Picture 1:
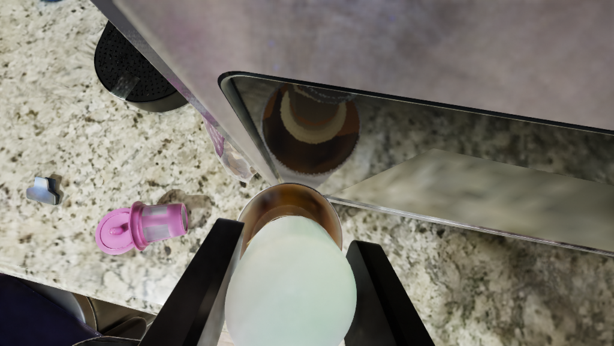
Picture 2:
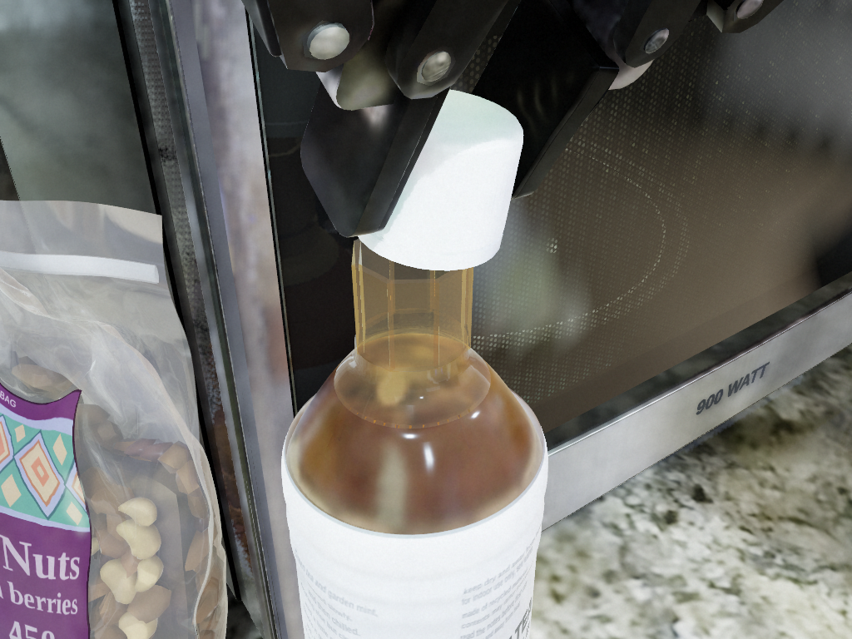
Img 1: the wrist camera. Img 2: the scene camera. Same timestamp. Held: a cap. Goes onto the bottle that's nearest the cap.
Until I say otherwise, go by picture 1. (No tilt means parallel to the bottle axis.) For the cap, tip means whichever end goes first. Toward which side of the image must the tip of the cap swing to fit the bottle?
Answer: Right
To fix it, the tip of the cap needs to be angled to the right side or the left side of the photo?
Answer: It needs to be angled to the right side.
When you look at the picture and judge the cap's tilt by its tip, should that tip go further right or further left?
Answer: The tip should go further right.
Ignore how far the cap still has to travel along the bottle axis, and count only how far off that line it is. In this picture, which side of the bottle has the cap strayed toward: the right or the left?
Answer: It has strayed toward the right.
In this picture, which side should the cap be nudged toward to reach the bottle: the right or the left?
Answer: It should be nudged toward the left.
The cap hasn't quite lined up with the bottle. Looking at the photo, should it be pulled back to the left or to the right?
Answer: It should be pulled back to the left.
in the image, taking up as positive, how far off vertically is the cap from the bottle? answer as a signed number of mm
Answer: -0.9 mm
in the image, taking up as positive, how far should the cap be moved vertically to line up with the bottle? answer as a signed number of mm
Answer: +0.9 mm
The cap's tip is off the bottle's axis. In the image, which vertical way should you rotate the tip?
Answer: Down
